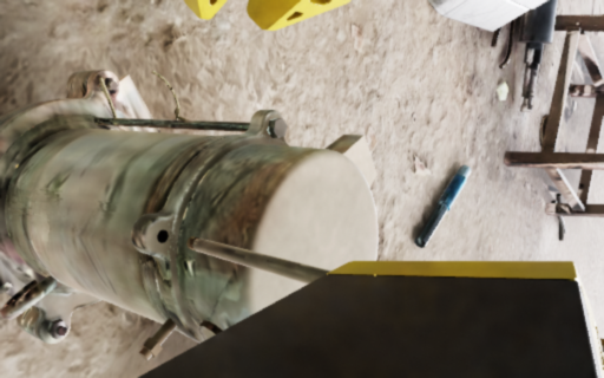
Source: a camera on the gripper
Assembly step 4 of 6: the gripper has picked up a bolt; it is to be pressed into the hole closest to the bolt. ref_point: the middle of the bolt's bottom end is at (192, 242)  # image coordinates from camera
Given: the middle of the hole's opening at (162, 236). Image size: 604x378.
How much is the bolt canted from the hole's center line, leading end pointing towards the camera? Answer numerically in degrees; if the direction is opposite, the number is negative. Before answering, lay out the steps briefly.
If it were straight, the bolt would be seen about 41° from end-on
It's seen about 22° from end-on
Its back end leans 41 - 22 = 19° closer to the camera, so its leading end points farther from the camera
Answer: -19
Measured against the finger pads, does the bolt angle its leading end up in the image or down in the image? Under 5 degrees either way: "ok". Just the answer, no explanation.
ok
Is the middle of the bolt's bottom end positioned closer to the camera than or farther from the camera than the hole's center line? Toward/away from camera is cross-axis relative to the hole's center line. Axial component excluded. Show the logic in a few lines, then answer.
Leading end at (192, 242), hole at (162, 236)
Gap along the axis ≈ 21.9 mm
Pushed straight in, it lands at (159, 235)
Its miss has a component of 3.2 px closer to the camera
Scale that way ≈ 1.84 px/mm
Offset = 3.2 / 1.84 = 1.7 mm
Answer: closer
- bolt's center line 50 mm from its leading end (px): (246, 258)
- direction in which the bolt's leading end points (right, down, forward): [-0.53, -0.02, 0.85]
